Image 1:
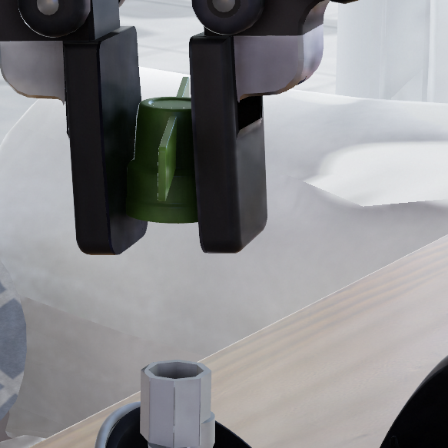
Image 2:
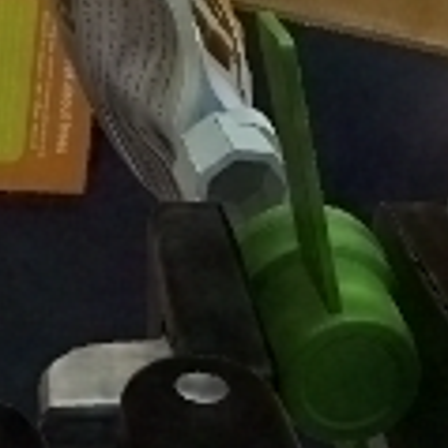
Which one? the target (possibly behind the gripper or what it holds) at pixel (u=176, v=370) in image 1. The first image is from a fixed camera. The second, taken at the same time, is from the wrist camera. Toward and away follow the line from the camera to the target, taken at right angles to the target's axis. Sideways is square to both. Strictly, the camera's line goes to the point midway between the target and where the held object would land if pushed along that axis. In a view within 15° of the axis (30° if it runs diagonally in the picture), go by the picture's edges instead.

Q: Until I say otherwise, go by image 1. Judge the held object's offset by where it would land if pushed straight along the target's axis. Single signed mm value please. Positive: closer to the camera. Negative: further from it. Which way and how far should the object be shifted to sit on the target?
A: 2.9
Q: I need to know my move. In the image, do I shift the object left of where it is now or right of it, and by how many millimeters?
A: Right of it, 0.7 mm
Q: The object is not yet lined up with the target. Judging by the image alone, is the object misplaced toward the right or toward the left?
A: Toward the left
